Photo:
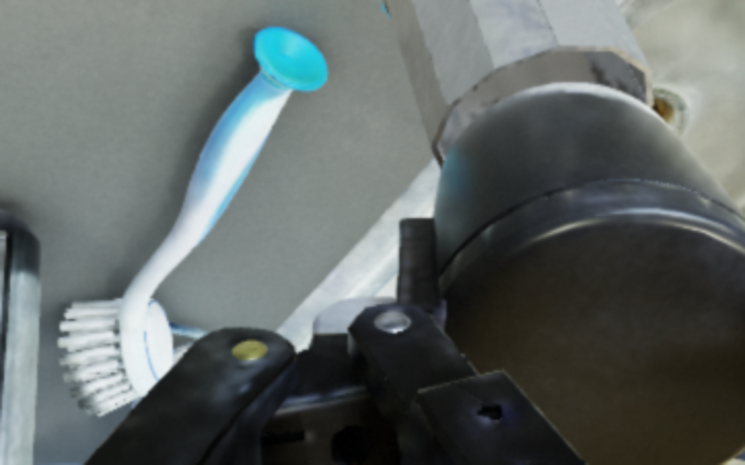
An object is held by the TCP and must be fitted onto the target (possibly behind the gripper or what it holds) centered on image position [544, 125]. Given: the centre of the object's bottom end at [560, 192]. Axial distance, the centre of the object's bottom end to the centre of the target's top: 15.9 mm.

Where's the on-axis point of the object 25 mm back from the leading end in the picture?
[581, 267]

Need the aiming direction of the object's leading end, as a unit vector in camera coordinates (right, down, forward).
[-0.02, -0.45, 0.89]

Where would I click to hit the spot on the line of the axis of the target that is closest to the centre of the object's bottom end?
[569, 186]

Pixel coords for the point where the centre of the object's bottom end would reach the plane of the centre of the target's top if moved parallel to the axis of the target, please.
[536, 131]

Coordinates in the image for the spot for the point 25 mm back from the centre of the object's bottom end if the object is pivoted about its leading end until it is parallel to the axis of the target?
[605, 301]

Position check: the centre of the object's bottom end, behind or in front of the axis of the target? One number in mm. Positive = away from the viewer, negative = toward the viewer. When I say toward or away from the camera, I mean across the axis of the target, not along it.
1.0

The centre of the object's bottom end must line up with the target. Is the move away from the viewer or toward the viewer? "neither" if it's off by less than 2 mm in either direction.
neither

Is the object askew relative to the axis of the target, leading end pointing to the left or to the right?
Right

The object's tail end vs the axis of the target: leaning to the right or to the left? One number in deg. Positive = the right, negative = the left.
-4

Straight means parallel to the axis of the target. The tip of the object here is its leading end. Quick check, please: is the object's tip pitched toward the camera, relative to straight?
No
